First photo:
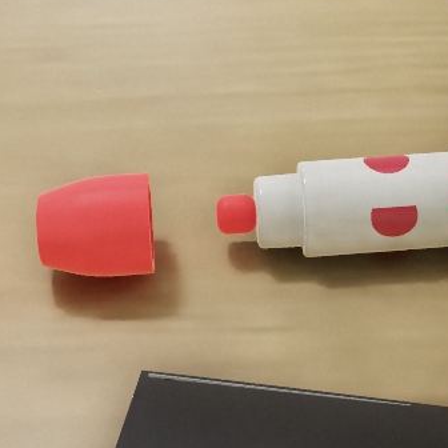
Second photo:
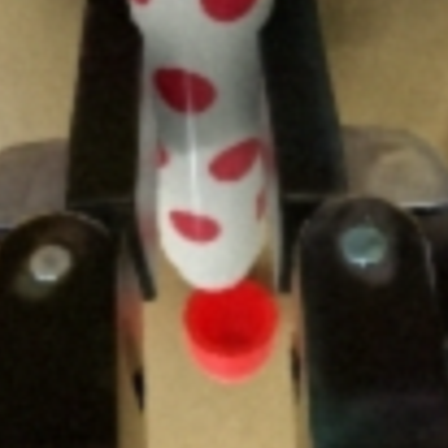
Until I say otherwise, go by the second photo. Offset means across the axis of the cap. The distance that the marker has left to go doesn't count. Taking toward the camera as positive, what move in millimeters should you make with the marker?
1.8 mm

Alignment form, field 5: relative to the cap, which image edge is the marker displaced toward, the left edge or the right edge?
Left edge

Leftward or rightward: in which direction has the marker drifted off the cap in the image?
Leftward
